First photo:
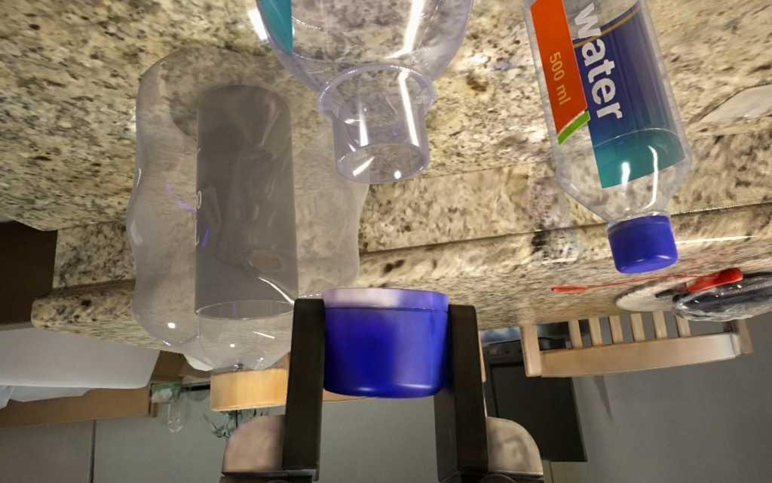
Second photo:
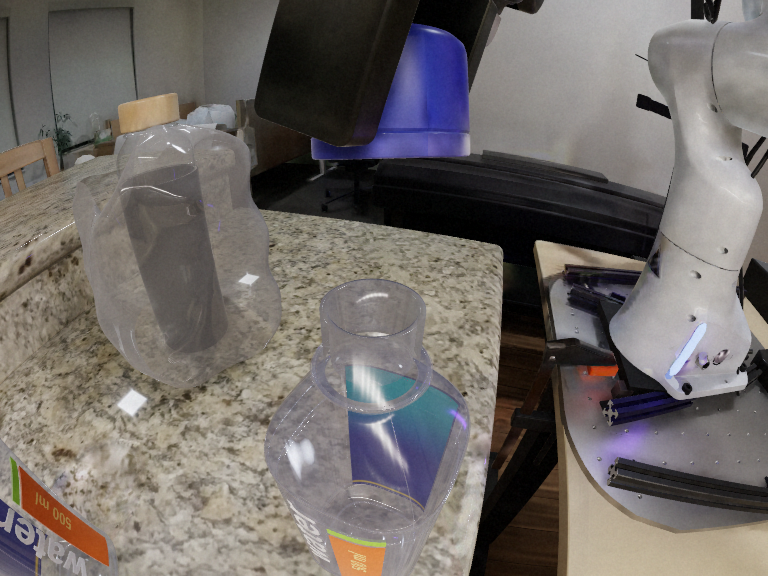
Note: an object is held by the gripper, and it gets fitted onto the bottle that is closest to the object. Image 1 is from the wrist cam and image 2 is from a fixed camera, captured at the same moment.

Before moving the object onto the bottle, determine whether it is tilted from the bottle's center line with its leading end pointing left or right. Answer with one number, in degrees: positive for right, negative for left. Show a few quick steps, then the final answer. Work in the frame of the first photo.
Leading end at (384, 293)
20 mm back along its center line: (381, 378)
If it were straight, that would be at (392, 377)
The difference has a component of 11.1 px left
At about 4.27 px/mm, that's 11.1 / 4.27 = 2.6 mm
Its tail end leans asin(2.6 / 20) = 7° that way, so its leading end points right
So: +7
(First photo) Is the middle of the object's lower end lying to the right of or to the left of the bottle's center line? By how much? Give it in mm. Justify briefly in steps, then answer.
Leading end at (384, 293), bottle at (383, 164)
Gap along the axis ≈ 35.0 mm
Pushed straight on, it lands at (372, 162)
Its miss has a component of 10.6 px left
Scale that way ≈ 3.79 px/mm
Offset = 10.6 / 3.79 = 2.8 mm
So: left, 2.8 mm
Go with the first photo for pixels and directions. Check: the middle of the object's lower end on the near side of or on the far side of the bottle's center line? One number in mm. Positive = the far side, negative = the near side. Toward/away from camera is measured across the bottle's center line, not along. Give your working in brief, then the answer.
The first photo: leading end at (384, 293), bottle at (383, 164)
The second photo: leading end at (391, 155), bottle at (372, 306)
Let g be the gap along the axis, d the offset away from the first photo's camera, and s the offset to the right in the first photo
s ≈ -2.8 mm
In the first photo it looks 30.8 mm out along the axis: 0.9 g + 0.43 d = 30.8
In the second photo it looks 2.7 mm across the axis (right is positive): -0.92 d - 0.4 s = 2.7
Solving: g = 35.0 mm, d = -1.7 mm
So: -1.7
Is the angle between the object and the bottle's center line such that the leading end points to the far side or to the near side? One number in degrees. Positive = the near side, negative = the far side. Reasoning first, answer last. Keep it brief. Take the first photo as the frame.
If it were straight, the object would be seen about 78° from end-on
It's seen about 85° from end-on
Its tail end leans 85 - 78 = 7° to the far side, so its leading end points to the near side
So: +7
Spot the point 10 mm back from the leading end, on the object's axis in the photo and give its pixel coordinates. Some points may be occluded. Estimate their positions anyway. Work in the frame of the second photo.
(389, 105)
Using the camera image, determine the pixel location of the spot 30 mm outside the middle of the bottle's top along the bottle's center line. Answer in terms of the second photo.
(376, 181)
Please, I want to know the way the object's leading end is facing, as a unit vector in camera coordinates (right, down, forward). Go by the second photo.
[0.03, 0.92, 0.39]
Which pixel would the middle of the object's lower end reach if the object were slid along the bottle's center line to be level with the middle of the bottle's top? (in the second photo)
(384, 302)
